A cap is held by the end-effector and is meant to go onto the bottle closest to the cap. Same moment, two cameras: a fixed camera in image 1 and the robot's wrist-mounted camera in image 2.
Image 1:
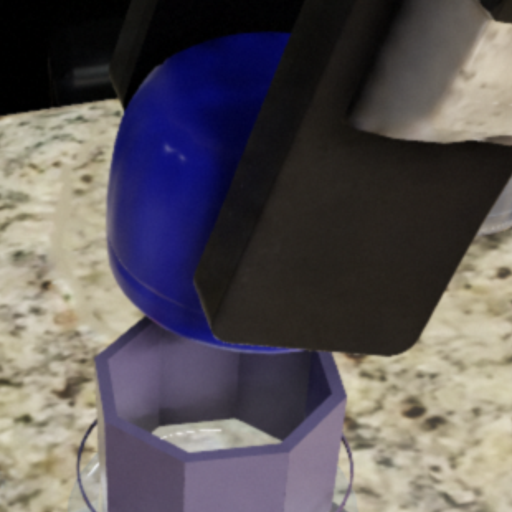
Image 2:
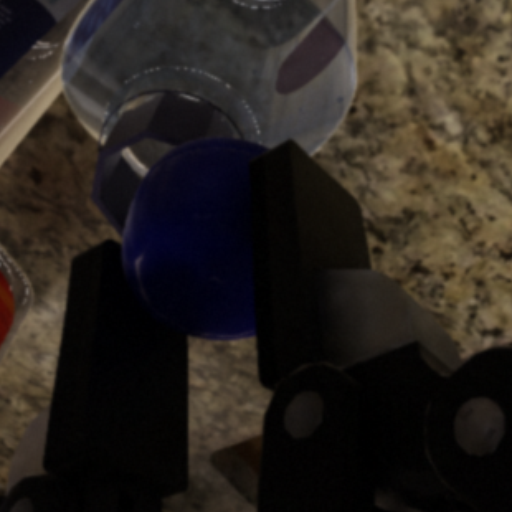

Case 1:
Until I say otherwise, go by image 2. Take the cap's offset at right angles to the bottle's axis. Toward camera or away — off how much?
5.5 mm toward the camera.

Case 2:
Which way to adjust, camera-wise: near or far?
Far.

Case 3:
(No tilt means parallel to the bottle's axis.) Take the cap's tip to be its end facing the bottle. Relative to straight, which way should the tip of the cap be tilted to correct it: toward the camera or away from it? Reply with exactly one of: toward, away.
away

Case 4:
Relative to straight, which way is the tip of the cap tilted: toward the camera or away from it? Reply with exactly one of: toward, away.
toward

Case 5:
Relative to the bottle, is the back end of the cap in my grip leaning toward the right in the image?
Yes

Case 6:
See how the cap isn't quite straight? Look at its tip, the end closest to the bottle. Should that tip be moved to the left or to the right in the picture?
Right
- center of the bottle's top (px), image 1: [216, 376]
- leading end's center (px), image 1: [250, 264]
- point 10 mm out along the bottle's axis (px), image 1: [219, 300]
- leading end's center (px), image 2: [228, 206]
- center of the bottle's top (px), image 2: [160, 194]
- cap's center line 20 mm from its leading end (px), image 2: [212, 285]
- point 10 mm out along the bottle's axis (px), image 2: [147, 225]
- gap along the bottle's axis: 4.6 mm
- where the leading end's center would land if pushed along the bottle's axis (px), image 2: [232, 192]
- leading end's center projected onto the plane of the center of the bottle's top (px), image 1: [248, 298]

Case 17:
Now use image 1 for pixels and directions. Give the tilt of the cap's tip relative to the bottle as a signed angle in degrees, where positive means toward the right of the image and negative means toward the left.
-5°
